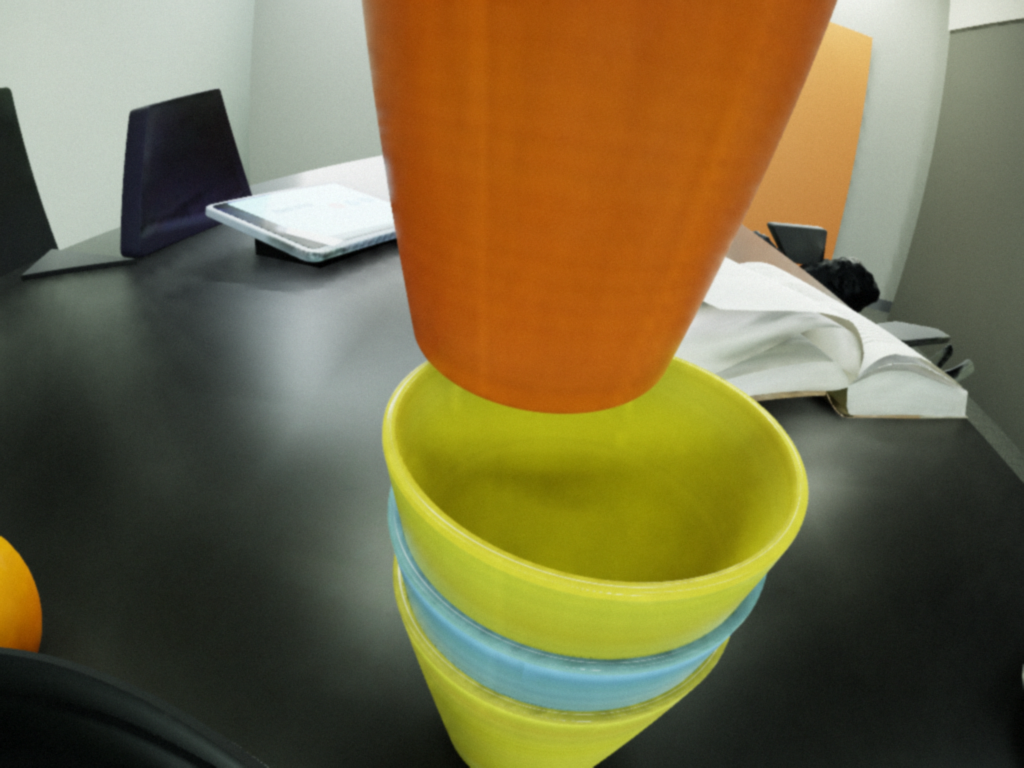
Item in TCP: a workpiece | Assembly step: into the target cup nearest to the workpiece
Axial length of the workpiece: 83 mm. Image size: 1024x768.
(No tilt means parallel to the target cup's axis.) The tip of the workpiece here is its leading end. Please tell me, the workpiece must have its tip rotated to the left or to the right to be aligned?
To the right.
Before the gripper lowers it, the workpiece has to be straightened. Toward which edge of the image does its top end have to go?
Left
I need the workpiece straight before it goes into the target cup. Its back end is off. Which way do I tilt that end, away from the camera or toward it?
Away from the camera.
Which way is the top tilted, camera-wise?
Toward the camera.
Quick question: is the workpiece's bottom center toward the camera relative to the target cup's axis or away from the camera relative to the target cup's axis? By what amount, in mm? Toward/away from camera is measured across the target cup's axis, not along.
away, 23.3 mm
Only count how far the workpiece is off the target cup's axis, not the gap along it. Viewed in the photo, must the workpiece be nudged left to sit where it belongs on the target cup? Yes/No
No
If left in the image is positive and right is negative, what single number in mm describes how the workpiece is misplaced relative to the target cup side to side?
+14.9 mm
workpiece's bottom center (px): (543, 330)
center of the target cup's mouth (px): (605, 422)
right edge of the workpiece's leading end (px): (667, 355)
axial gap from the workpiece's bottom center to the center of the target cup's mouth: 5.9 mm
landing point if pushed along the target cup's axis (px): (539, 355)
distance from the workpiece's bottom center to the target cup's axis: 27.7 mm
